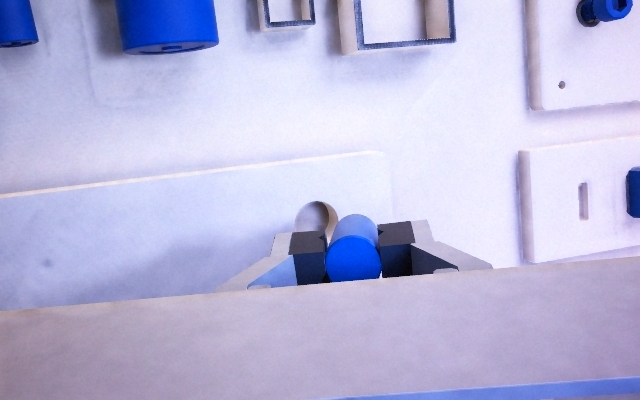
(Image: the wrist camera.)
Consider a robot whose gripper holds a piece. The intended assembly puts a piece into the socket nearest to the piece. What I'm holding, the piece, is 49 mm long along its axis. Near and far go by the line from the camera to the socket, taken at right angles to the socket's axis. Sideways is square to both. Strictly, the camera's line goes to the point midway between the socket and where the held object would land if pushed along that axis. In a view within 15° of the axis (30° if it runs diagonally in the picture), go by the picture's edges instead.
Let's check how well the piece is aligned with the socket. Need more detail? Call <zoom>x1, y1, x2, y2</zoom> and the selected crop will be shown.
<zoom>250, 130, 460, 340</zoom>
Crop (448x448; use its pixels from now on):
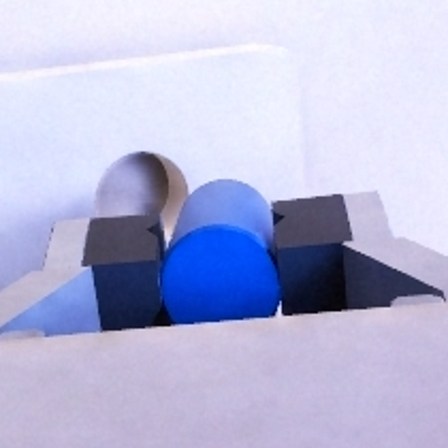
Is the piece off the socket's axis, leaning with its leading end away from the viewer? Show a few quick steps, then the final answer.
Leading end at [225, 226]
30 mm back along its center line: [222, 259]
If it were straight, that would be at [290, 263]
The difference has a component of 56.3 px toward the viewer
At about 6.62 px/mm, that's 56.3 / 6.62 = 8.5 mm
Its back end leans asin(8.5 / 30) = 16° that way, so its leading end points away from the viewer
Final answer: yes
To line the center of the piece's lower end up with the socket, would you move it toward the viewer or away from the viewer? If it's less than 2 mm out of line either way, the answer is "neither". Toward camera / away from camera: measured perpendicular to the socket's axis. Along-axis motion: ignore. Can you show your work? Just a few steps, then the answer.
Leading end at [225, 226], socket at [142, 200]
Gap along the axis ≈ 24.6 mm
Pushed straight in, it lands at [184, 202]
Its miss has a component of 37.0 px away from the viewer
Scale that way ≈ 5.29 px/mm
Offset = 37.0 / 5.29 = 7.0 mm
Final answer: toward
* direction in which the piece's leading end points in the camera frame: [0.07, -0.10, 0.99]
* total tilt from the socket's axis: 19°
